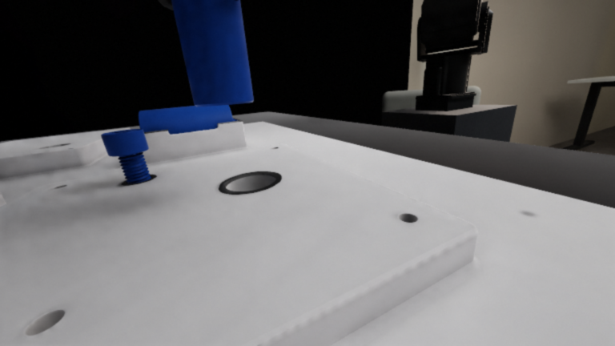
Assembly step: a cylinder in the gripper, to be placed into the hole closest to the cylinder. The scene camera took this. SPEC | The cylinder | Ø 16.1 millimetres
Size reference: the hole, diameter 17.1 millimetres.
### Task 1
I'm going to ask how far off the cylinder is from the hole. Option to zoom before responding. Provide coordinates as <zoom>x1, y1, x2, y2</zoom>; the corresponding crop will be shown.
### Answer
<zoom>80, 0, 390, 310</zoom>
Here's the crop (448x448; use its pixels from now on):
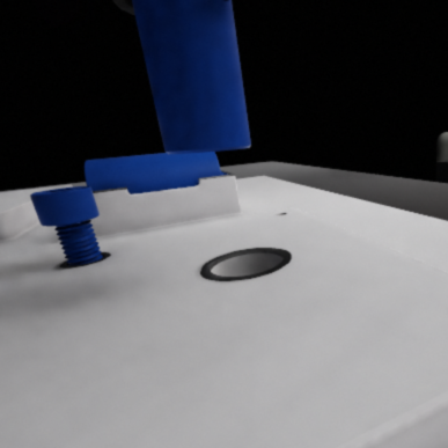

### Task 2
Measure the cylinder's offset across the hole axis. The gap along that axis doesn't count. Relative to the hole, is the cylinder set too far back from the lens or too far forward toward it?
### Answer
Too far forward toward the lens, 4.4 mm.

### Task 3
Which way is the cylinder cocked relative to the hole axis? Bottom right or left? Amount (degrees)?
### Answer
0.9° left
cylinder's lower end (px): [210, 150]
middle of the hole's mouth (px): [247, 262]
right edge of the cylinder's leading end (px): [251, 147]
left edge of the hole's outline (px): [209, 268]
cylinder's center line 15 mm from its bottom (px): [195, 65]
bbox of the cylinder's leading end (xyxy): [165, 147, 251, 154]
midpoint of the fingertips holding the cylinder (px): [184, 4]
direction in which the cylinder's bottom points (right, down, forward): [0.07, 0.94, 0.33]
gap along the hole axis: 25.9 mm
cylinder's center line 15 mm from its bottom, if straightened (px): [193, 65]
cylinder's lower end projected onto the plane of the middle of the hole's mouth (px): [233, 271]
